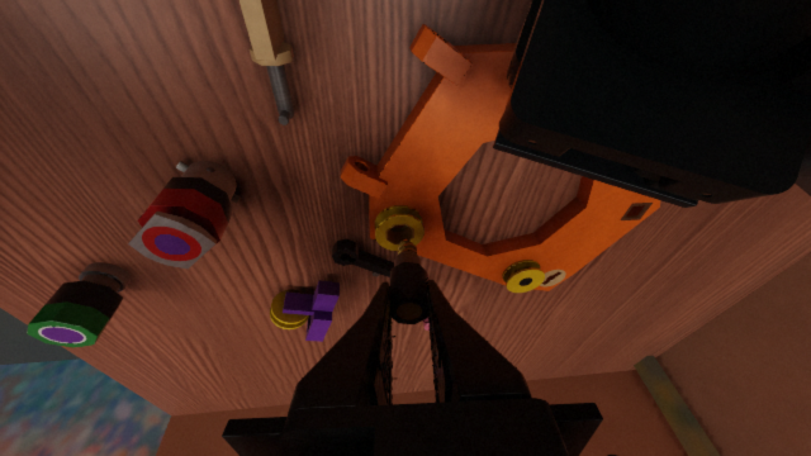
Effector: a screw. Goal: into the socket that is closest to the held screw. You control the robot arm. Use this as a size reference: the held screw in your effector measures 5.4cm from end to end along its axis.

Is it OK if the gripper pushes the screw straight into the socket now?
Not yet. Tilt the screw's tail end 4.5° right and 9.1° farther from the camera, pivoting on its leading end. Shift the screw 3.5 mm left and 2.3 mm farther from the camera. Then push it straight in.
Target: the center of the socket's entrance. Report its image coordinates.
(400, 234)
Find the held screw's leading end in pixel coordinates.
(407, 245)
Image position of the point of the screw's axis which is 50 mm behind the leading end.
(409, 306)
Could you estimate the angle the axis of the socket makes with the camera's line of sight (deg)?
45.3°
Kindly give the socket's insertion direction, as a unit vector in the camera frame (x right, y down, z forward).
[-0.11, -0.69, 0.72]
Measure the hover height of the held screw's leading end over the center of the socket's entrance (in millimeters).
12.7 mm
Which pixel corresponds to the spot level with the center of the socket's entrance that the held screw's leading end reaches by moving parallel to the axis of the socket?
(405, 231)
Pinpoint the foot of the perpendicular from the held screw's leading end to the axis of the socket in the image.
(402, 248)
